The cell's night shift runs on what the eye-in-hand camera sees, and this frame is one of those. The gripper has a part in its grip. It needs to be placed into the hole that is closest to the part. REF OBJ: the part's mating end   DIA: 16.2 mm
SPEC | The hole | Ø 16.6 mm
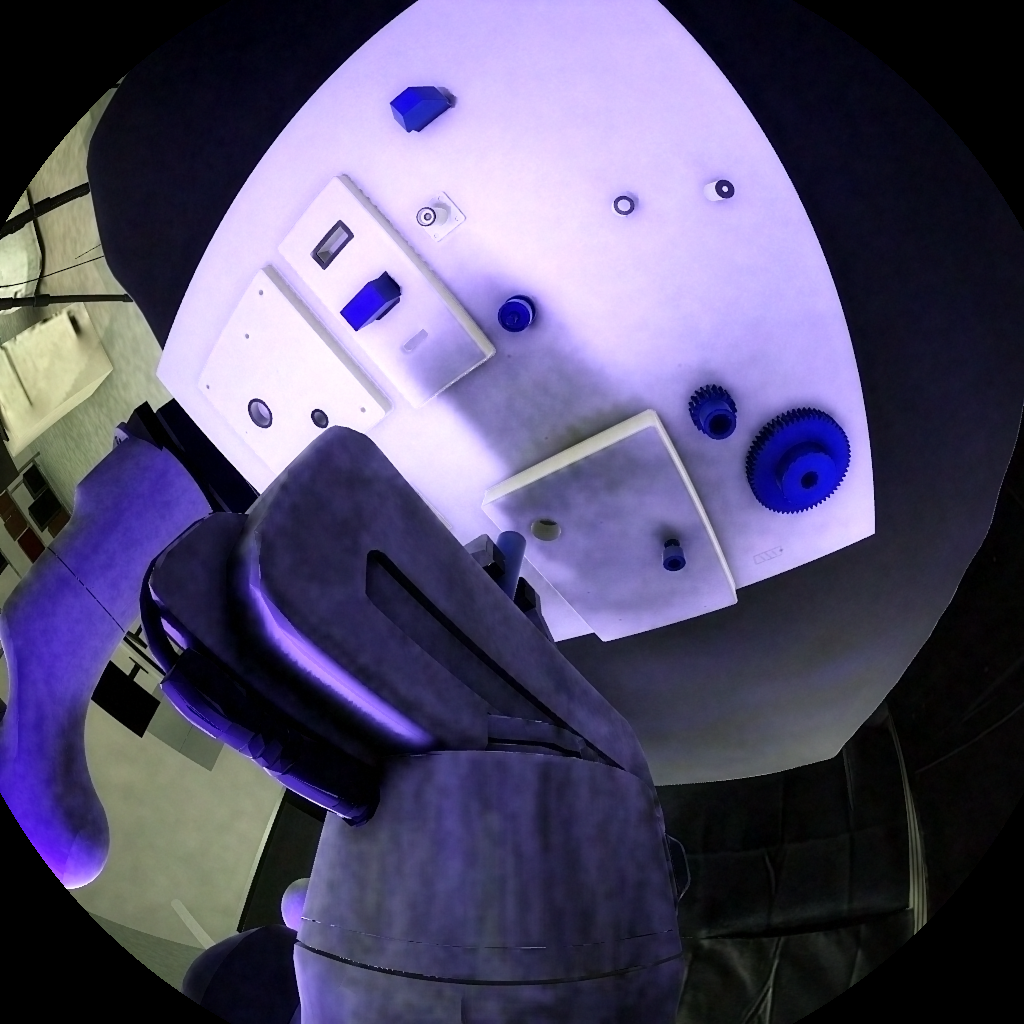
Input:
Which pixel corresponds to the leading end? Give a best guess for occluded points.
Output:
[511, 542]
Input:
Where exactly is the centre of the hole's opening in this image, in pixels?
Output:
[545, 530]
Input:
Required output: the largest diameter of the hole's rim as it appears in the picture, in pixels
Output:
30 px
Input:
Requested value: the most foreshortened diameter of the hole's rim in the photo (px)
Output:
22 px
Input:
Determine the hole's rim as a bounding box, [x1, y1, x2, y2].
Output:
[531, 519, 560, 540]
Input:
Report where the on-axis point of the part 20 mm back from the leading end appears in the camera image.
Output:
[504, 567]
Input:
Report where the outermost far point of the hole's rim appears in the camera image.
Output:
[543, 540]
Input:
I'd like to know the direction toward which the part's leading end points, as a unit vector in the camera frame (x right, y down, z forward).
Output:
[0.18, -0.56, 0.81]
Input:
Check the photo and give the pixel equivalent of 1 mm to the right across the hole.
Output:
1.8
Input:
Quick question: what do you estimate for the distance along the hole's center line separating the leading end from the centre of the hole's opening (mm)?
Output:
17 mm
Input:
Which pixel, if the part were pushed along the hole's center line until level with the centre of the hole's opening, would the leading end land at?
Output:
[517, 521]
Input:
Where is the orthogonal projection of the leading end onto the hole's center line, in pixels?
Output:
[542, 551]
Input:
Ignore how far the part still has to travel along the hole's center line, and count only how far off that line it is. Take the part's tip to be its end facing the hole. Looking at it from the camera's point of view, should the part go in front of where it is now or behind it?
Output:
behind
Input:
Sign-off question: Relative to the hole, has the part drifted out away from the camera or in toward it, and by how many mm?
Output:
In toward the camera, 2 mm
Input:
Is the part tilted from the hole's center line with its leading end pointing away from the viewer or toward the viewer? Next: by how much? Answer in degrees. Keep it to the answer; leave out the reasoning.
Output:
Away, 6°
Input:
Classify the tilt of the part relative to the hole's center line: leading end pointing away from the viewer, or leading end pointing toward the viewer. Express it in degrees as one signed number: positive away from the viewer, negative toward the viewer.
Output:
6
